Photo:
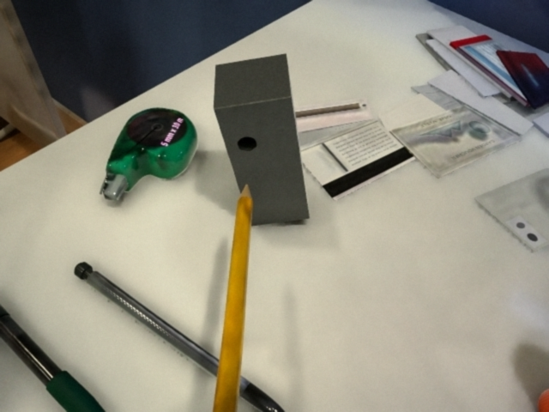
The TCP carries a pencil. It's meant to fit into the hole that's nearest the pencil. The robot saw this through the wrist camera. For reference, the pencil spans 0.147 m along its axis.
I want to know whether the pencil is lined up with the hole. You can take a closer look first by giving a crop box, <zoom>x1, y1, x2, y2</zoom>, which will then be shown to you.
<zoom>170, 110, 330, 270</zoom>
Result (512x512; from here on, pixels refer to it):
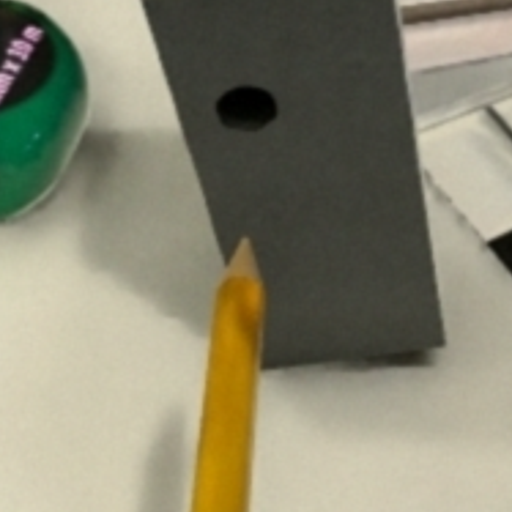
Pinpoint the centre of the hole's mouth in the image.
[246, 109]
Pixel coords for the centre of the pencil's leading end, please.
[245, 238]
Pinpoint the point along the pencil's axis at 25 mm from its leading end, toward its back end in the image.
[236, 342]
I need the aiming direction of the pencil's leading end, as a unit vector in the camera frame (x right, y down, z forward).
[0.01, -0.62, 0.79]
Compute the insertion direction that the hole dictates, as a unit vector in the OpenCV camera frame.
[-0.05, -0.77, 0.64]
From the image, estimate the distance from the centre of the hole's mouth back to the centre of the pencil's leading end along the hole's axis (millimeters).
27.1
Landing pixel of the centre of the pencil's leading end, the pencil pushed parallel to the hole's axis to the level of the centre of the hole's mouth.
[243, 117]
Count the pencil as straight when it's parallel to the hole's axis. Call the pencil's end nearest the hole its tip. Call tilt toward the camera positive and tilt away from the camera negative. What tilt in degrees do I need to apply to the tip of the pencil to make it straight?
+12°
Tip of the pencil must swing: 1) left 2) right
1
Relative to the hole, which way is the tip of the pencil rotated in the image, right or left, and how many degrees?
Right, 4 degrees
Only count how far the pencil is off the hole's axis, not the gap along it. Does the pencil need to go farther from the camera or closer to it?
Closer to the camera, by 1.8 mm.
